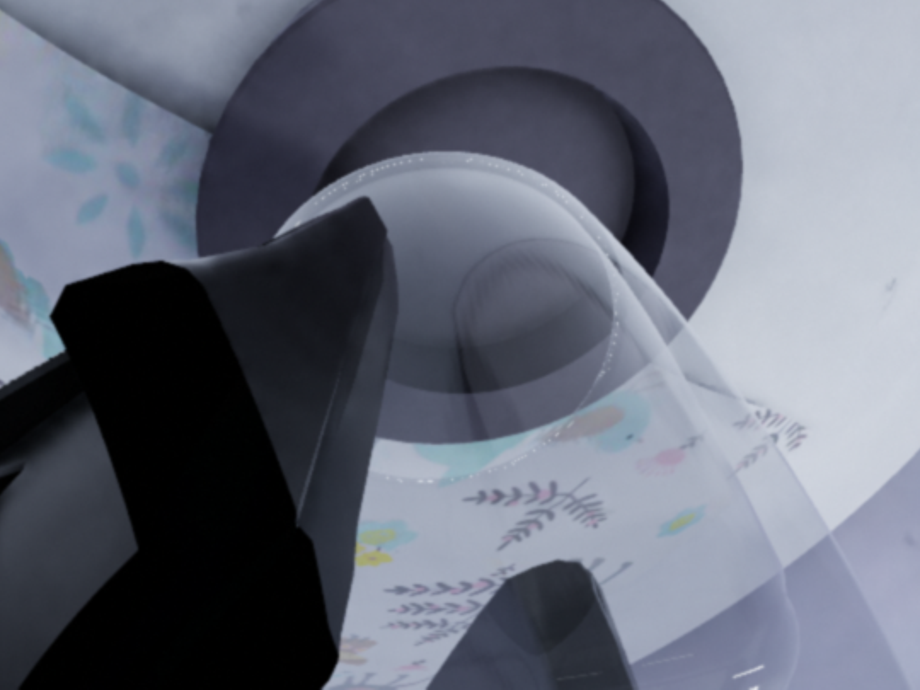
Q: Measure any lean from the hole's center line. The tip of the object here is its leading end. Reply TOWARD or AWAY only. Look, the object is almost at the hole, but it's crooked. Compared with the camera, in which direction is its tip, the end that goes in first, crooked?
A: AWAY
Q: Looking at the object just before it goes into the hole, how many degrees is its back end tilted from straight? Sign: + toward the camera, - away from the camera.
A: +11°
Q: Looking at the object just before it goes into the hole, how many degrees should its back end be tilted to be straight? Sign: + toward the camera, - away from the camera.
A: -11°
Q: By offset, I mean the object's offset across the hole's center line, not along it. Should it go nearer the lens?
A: Yes
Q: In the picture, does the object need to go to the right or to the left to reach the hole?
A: It needs to go to the right.
